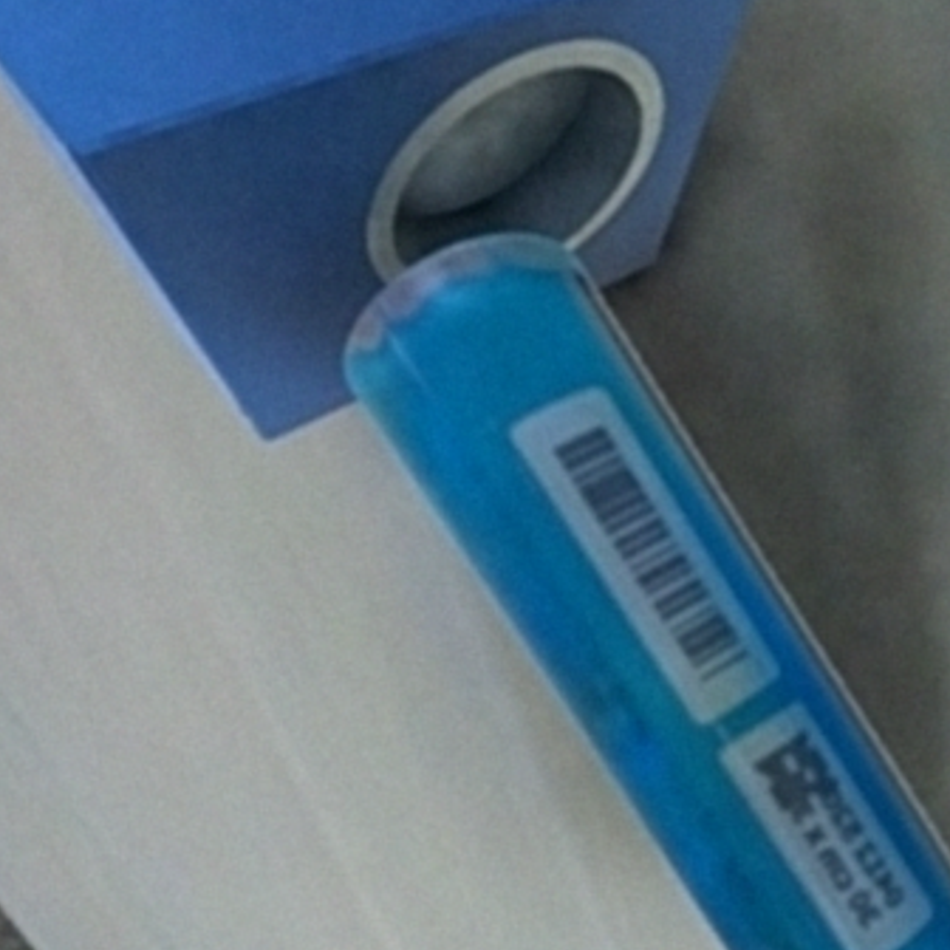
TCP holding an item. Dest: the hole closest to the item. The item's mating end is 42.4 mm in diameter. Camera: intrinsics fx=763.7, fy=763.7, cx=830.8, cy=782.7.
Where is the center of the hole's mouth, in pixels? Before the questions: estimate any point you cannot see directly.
x=523, y=189

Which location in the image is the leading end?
x=467, y=326

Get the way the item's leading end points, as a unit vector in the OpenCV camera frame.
[-0.52, -0.83, -0.19]

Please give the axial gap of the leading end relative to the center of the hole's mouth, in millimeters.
10.8 mm

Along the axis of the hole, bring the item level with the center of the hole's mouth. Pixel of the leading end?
x=422, y=261

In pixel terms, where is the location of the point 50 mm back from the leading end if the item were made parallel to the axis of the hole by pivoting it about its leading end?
x=648, y=591

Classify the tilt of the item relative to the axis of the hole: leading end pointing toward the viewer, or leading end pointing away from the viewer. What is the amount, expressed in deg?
Away, 5°

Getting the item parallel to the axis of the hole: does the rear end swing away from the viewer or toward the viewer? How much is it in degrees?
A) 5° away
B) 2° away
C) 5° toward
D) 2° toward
A

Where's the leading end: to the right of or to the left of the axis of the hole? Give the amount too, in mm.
Left, 19.7 mm

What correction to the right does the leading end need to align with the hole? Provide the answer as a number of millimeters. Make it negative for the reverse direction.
19.7

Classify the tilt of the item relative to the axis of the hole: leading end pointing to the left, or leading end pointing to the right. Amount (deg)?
Right, 1°
